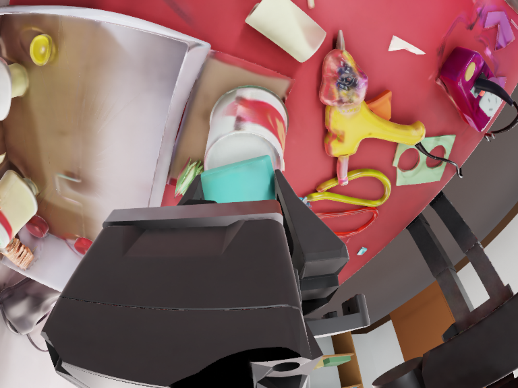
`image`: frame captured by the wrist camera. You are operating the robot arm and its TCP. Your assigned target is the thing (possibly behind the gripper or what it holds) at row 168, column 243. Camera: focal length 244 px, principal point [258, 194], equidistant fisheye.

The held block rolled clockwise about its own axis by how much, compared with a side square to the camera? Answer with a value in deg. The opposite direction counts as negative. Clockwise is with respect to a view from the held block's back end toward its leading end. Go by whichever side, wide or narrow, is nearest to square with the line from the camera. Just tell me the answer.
-17
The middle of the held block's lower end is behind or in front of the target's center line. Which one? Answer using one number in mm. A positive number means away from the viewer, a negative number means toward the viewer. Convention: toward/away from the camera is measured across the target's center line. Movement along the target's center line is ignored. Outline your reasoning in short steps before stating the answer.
Leading end at [243, 188], target at [243, 168]
Gap along the axis ≈ 2.8 mm
Pushed straight in, it lands at [243, 185]
Its miss has a component of 17.4 px away from the viewer
Scale that way ≈ 1.2 px/mm
Offset = 17.4 / 1.2 = 14.5 mm
Answer: 14.5
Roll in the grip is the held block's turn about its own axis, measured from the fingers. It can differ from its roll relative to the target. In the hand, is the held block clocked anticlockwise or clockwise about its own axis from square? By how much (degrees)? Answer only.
11 deg anticlockwise
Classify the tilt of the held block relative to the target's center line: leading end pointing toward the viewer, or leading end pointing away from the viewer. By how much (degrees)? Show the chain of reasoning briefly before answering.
Leading end at [243, 188]
10 mm back along its center line: [243, 195]
If it were straight, that would be at [243, 197]
The difference has a component of 1.5 px toward the viewer
At about 1.17 px/mm, that's 1.5 / 1.17 = 1.3 mm
Its back end leans asin(1.3 / 10) = 7° that way, so its leading end points away from the viewer
Answer: 7 deg away
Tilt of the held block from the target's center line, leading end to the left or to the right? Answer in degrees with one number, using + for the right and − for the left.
1
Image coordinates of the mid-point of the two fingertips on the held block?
[238, 177]
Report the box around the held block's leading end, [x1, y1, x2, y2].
[201, 153, 281, 217]
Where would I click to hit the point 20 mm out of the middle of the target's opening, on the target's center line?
[243, 186]
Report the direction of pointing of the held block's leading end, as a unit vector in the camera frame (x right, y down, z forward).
[-0.05, -0.53, 0.85]
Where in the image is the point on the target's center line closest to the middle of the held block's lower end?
[243, 170]
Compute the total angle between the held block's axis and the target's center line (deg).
7
